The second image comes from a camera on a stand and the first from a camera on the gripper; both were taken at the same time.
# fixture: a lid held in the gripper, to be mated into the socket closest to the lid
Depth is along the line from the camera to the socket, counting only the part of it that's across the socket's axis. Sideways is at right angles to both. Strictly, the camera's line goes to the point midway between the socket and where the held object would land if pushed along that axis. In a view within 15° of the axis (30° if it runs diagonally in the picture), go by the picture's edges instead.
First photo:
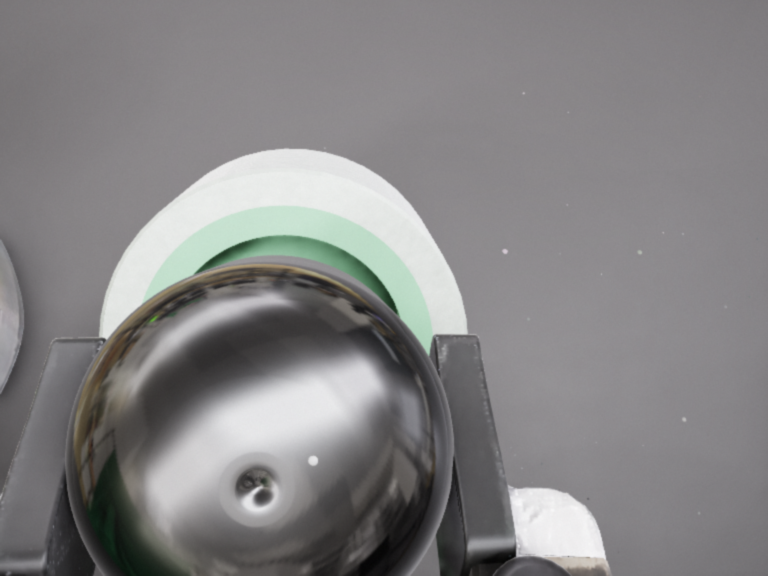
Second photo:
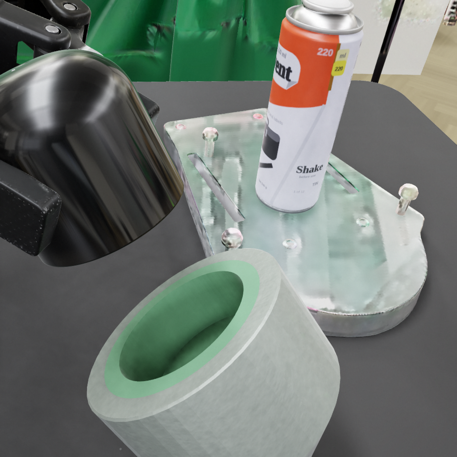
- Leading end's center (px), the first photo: (275, 404)
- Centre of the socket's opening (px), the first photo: (286, 352)
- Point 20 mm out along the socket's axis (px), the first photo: (281, 382)
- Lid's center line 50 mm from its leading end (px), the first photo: (258, 481)
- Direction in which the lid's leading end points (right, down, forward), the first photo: [-0.09, -0.05, 0.99]
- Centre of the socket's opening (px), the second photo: (180, 320)
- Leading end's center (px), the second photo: (112, 215)
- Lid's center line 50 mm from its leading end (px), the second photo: (27, 75)
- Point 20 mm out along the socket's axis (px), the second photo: (150, 283)
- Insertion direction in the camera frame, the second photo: [0.53, 0.77, 0.35]
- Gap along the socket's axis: 50.1 mm
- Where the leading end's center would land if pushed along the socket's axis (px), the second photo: (193, 319)
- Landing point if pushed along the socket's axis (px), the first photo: (289, 322)

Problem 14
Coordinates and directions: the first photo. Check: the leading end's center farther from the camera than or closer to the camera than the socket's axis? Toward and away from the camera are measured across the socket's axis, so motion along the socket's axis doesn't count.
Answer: Closer

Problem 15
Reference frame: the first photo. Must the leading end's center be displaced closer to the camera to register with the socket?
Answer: No

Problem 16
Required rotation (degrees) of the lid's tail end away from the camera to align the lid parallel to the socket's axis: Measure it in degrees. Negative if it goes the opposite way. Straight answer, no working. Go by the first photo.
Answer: 12.1

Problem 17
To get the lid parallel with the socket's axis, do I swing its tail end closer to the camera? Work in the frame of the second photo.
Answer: No

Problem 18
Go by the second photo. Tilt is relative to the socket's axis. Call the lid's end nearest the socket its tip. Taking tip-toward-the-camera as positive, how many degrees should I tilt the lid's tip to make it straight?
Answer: 10.3 degrees
